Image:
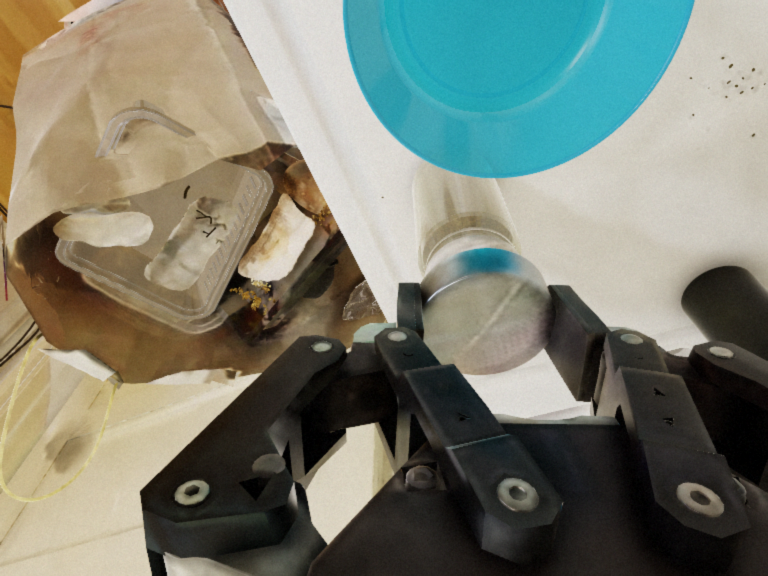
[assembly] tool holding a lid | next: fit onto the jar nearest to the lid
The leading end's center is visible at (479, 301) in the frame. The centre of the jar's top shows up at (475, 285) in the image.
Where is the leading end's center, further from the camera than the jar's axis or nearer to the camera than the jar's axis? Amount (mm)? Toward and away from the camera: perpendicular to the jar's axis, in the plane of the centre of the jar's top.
6.6 mm nearer
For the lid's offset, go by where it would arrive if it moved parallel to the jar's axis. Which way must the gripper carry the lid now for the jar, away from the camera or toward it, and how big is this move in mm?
Away from the camera, 6.6 mm.
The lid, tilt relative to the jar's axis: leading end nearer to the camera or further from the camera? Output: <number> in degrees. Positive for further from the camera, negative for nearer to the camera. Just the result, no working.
-1
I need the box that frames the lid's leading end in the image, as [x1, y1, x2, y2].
[414, 246, 546, 348]
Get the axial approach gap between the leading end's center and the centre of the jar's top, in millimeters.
18.0
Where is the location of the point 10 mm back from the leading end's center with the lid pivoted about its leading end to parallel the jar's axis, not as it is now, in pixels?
(484, 320)
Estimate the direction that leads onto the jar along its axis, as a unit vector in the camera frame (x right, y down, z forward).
[0.01, -0.59, 0.80]
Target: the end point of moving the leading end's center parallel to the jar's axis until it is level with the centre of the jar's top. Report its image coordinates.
(472, 271)
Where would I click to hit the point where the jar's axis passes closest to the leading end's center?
(482, 316)
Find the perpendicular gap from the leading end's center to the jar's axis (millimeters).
6.6
